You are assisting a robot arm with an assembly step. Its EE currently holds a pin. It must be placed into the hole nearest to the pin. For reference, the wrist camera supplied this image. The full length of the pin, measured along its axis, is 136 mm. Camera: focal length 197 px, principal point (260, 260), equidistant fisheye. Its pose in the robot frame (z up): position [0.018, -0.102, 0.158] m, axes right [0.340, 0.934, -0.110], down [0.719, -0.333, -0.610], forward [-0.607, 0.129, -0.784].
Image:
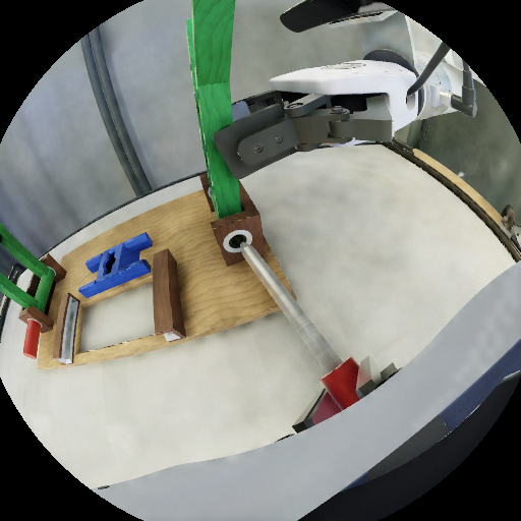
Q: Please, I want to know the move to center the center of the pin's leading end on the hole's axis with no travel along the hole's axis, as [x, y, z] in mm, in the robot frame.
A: [0.0, -2.6, 0.9]

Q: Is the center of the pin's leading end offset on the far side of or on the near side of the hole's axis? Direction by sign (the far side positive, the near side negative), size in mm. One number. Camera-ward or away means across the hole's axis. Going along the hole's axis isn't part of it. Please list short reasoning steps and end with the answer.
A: Leading end at (242, 243), hole at (237, 241)
Gap along the axis ≈ 2.9 mm
Pushed straight in, it lands at (241, 241)
Its miss has a component of 1.1 px to the far side
Scale that way ≈ 1.0 px/mm
Offset = 1.1 / 1.0 = 1.1 mm
So: 1.1

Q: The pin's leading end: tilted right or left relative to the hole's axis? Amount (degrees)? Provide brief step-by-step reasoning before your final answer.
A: Leading end at (242, 243)
50 mm back along its center line: (283, 298)
If it were straight, that would be at (269, 306)
The difference has a component of 15.9 px right
At about 1.83 px/mm, that's 15.9 / 1.83 = 8.7 mm
Its back end leans asin(8.7 / 50) = 10° that way, so its leading end points left
So: left, 10°

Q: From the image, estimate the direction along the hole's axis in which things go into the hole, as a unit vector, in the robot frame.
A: [-1.00, 0.00, 0.01]

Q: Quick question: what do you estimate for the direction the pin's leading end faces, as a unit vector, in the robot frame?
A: [-0.98, -0.17, -0.01]

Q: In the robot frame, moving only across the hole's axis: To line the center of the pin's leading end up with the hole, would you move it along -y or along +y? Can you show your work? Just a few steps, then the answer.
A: Move right ≈ -2.5 mm, along [0.00, 1.00, 0.09]
Move to the far side ≈ -1.1 mm, along [-0.01, 0.09, -1.00]
y: -2.5 × 1.0 + -1.1 × 0.09 = -2.6 mm
So: -y
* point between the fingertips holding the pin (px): (360, 395)
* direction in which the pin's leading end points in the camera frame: [-0.50, -0.64, 0.58]
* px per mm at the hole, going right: 1.4
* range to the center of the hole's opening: 13.7 cm
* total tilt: 10°
